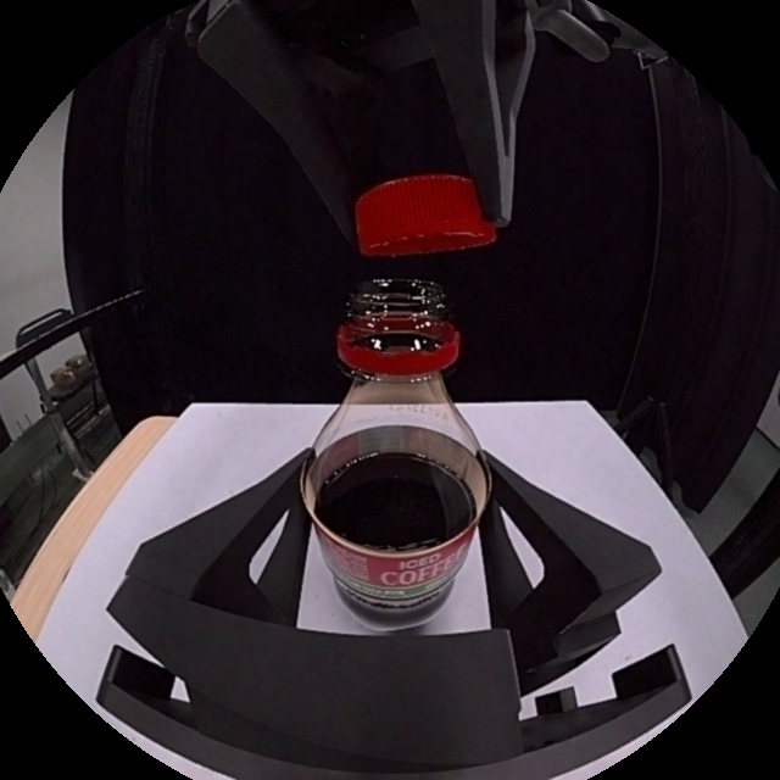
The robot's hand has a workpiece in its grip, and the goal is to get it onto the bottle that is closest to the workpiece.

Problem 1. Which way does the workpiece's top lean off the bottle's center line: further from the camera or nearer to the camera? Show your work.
If it were straight, the workpiece would be seen about 88° from end-on
It's seen about 97° from end-on
Its top leans 97 - 88 = 9° further from the camera, so its lower end points nearer to the camera
Answer: further
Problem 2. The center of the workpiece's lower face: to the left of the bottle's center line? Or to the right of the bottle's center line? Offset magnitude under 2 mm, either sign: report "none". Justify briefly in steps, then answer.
Lower end at [428, 247], bottle at [398, 286]
Gap along the axis ≈ 9.7 mm
Pushed straight on, it lands at [427, 289]
Its miss has a component of 28.6 px to the right
Scale that way ≈ 4.33 px/mm
Offset = 28.6 / 4.33 = 6.6 mm
Answer: right
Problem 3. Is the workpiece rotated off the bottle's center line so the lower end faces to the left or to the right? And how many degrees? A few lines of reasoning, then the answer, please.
Lower end at [428, 247]
10 mm back along its center line: [422, 204]
If it were straight, that would be at [429, 203]
The difference has a component of 6.4 px to the left
At about 4.58 px/mm, that's 6.4 / 4.58 = 1.4 mm
Its top leans asin(1.4 / 10) = 8° that way, so its lower end points to the right
Answer: 8° right
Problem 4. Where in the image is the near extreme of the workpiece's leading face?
[431, 236]
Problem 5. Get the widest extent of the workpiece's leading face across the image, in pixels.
136
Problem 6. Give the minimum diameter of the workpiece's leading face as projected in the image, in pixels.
17
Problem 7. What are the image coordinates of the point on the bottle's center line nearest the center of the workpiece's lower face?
[399, 246]
